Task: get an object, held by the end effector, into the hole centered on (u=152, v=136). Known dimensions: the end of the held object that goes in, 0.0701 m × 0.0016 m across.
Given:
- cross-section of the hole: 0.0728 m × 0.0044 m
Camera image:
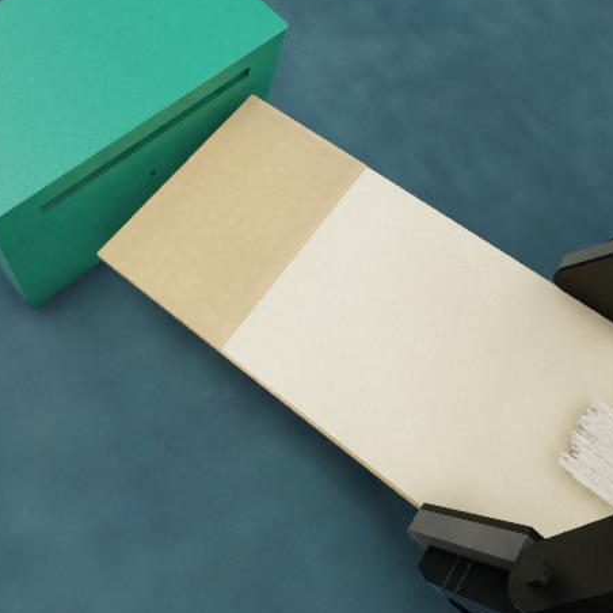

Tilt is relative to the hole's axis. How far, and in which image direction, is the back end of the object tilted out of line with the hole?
10° to the right
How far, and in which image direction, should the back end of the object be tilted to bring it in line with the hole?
10° to the left
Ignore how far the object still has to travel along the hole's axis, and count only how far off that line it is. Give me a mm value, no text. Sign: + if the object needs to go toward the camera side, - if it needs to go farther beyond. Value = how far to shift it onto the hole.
12
